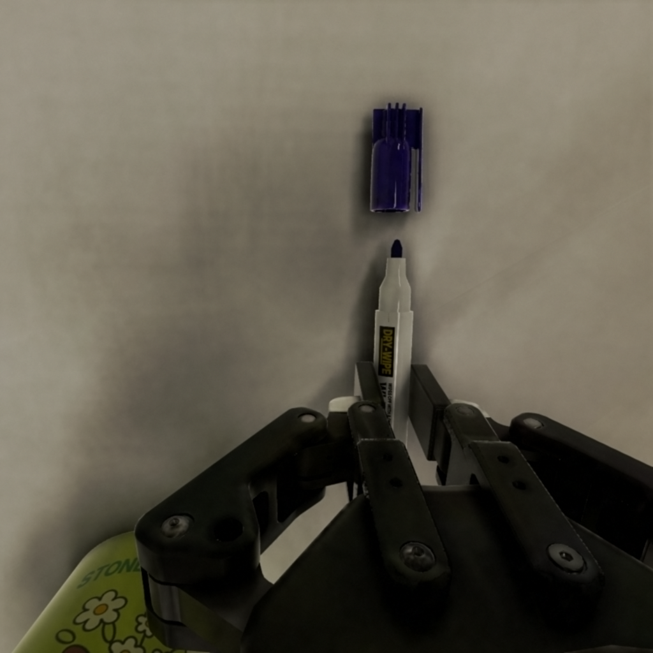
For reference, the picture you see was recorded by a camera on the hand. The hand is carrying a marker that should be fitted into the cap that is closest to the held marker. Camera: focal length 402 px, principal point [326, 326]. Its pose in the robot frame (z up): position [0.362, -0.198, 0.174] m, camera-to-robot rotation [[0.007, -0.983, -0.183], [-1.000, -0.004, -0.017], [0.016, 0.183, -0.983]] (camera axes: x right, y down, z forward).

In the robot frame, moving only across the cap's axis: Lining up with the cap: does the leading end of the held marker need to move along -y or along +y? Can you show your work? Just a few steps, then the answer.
Move right ≈ -3.3 mm, along [0.00, -0.98, 0.17]
Move to the far side ≈ 3.2 mm, along [0.00, -0.17, -0.98]
y: -3.3 × -0.98 + 3.2 × -0.17 = 2.7 mm
Final answer: +y

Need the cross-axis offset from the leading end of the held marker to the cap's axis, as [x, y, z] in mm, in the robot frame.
[0.0, 2.7, -3.8]

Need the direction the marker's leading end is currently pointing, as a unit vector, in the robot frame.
[1.00, -0.01, -0.06]

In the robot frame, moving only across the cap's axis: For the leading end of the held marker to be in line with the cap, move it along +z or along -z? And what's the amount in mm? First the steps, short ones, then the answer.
Move right ≈ -3.3 mm, along [0.00, -0.98, 0.17]
Move to the far side ≈ 3.2 mm, along [0.00, -0.17, -0.98]
z: -3.3 × 0.17 + 3.2 × -0.98 = -3.7 mm
Final answer: 3.7 mm -z

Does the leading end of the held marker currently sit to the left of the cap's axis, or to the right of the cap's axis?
right
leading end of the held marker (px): [397, 239]
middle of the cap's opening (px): [389, 210]
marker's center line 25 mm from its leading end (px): [394, 302]
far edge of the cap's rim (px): [389, 212]
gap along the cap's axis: 11.2 mm
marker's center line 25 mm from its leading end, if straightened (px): [394, 301]
